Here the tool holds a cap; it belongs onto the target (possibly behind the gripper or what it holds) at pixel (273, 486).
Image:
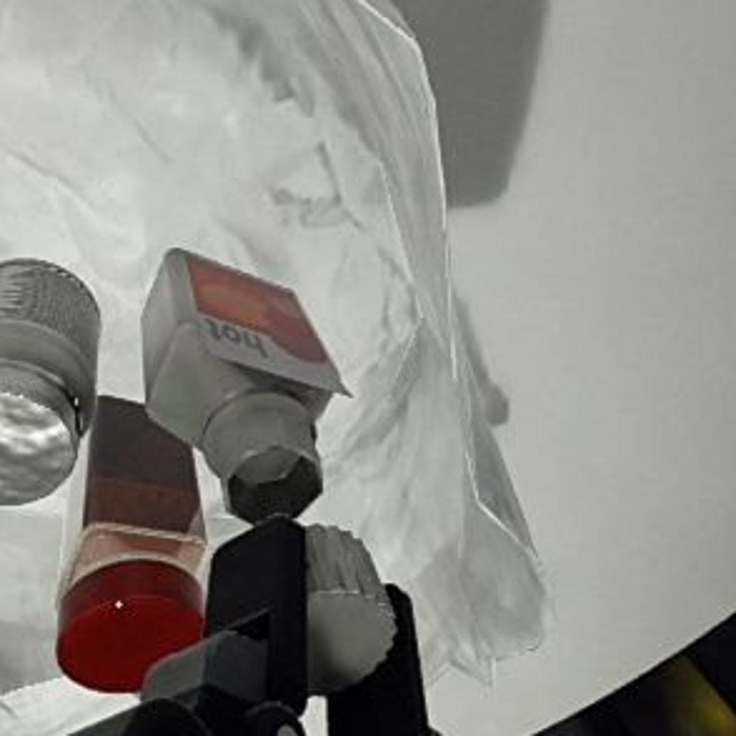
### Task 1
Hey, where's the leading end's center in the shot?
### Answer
(300, 579)
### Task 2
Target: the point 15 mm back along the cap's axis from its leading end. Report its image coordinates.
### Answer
(316, 633)
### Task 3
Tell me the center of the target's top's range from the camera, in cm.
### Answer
16.4 cm
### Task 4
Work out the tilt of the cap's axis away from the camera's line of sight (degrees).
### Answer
48°
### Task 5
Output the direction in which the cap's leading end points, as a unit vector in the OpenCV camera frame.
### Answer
[-0.24, -0.50, 0.83]
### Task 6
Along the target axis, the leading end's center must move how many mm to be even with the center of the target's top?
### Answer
26.6 mm
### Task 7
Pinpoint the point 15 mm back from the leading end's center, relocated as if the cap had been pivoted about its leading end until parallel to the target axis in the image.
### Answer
(317, 635)
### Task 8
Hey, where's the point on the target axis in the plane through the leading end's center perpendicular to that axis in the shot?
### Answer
(297, 564)
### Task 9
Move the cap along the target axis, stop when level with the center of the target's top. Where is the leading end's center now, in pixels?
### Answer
(277, 501)
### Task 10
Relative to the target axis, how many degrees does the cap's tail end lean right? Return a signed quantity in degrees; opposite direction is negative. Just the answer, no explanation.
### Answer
0
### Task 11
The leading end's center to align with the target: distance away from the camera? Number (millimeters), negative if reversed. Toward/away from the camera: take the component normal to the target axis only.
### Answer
-5.3
